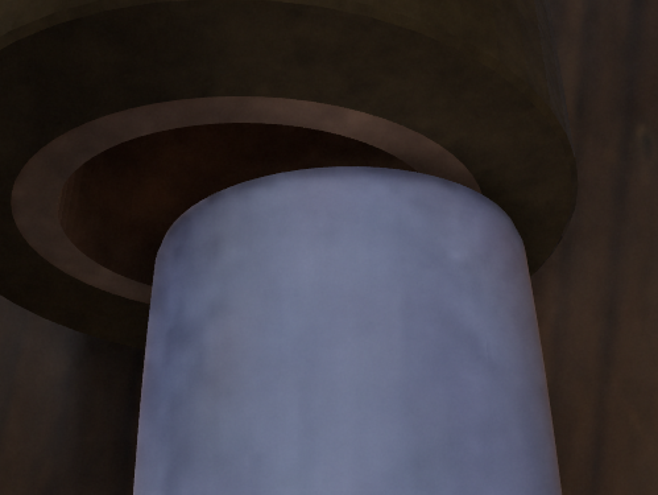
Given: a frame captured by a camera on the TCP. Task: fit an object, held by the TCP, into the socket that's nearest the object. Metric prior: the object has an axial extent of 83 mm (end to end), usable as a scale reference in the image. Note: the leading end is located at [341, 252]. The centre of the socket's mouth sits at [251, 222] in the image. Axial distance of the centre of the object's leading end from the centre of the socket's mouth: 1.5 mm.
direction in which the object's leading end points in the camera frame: [-0.05, -0.78, 0.63]
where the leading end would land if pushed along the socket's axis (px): [341, 239]
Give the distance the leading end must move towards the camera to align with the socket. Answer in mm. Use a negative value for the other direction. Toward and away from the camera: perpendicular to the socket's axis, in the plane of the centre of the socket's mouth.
3
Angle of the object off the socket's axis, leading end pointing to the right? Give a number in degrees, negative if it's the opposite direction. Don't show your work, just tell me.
-1
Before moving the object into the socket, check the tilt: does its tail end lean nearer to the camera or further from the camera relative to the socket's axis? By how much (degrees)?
nearer, 1°
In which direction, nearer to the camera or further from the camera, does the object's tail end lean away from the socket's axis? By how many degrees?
nearer, 1°
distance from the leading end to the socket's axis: 9 mm
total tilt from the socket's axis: 2°
